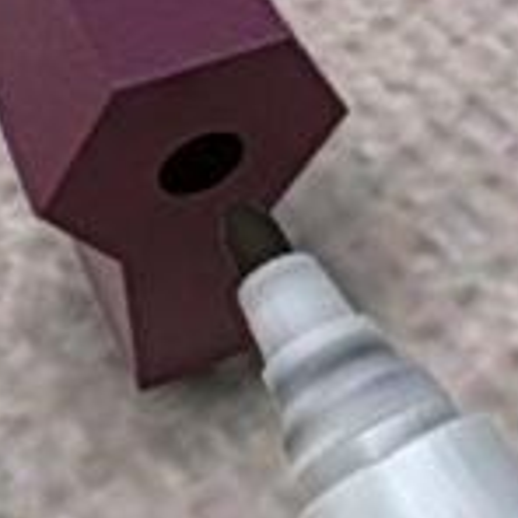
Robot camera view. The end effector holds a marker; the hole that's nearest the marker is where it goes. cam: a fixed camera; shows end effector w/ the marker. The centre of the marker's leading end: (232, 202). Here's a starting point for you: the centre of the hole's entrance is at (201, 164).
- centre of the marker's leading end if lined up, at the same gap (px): (232, 217)
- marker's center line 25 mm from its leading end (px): (382, 453)
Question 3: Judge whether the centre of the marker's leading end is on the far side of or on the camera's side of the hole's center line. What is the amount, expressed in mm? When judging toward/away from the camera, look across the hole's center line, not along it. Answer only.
camera's side, 2.4 mm
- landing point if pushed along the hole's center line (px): (201, 148)
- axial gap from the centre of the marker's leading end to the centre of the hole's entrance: 6.3 mm
